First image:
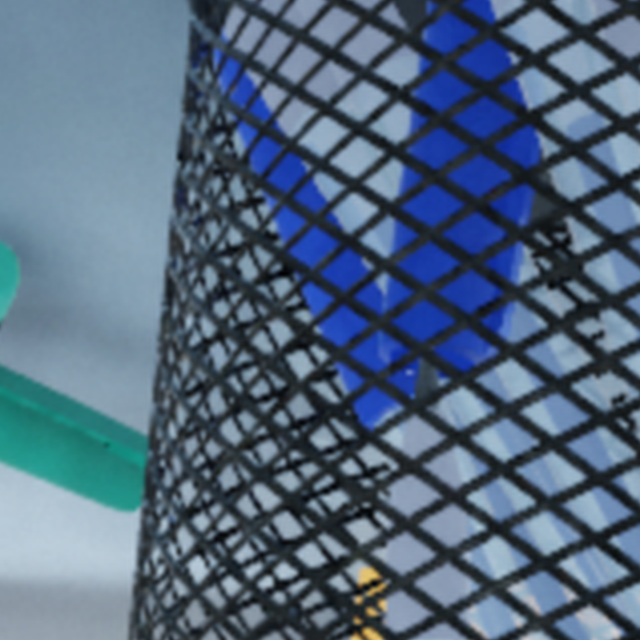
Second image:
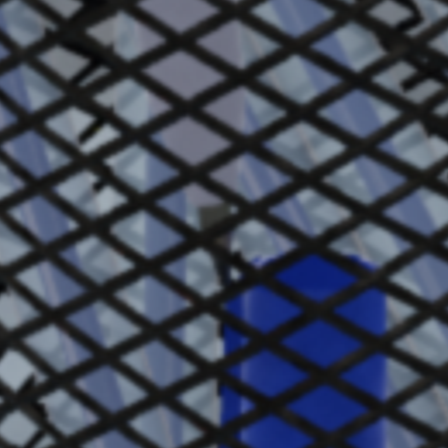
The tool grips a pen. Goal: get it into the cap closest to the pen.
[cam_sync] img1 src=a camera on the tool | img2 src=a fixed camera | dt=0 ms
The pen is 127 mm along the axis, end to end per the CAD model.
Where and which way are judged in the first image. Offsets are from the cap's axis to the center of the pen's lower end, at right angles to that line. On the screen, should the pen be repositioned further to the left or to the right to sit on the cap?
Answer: It should be repositioned further to the right.
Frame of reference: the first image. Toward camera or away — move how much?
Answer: 9 mm away from the camera.
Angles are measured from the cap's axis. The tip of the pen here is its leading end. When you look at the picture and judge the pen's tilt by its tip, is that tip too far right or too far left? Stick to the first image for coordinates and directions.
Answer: The tip is too far left.
